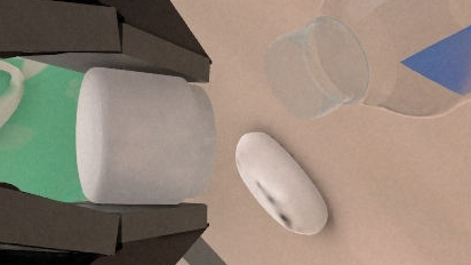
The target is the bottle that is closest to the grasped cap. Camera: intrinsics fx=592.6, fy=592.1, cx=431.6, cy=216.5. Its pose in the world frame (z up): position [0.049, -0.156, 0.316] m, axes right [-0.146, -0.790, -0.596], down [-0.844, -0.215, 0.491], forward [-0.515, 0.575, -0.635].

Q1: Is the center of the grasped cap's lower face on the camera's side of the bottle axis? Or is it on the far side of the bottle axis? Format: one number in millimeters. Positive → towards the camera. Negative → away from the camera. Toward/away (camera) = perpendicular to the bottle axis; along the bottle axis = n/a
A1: +4.0
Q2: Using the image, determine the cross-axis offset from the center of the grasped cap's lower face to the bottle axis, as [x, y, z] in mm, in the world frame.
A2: [2.1, 5.0, 0.0]
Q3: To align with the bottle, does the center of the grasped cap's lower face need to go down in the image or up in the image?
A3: up
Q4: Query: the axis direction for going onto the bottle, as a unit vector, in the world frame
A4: [0.00, 0.00, -1.00]
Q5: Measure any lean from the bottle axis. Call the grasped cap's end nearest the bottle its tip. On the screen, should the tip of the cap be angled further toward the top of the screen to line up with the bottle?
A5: Yes
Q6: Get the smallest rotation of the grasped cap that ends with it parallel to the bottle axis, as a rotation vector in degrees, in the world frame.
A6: [13, -26, 0]
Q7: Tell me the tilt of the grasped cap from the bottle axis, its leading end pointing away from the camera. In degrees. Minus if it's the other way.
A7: -3.9
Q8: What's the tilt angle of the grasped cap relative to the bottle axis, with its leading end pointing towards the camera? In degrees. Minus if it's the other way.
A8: +3.9
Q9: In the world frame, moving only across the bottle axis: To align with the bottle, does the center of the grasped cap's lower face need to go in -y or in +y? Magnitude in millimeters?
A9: 5.0 mm +y
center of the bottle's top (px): [297, 78]
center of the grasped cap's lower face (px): [195, 142]
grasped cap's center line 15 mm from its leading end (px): [132, 138]
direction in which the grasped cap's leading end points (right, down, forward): [0.76, -0.01, 0.65]
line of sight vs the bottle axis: 54.2°
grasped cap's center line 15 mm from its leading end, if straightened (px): [143, 167]
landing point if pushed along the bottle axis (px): [310, 86]
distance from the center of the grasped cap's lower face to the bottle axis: 5.4 mm
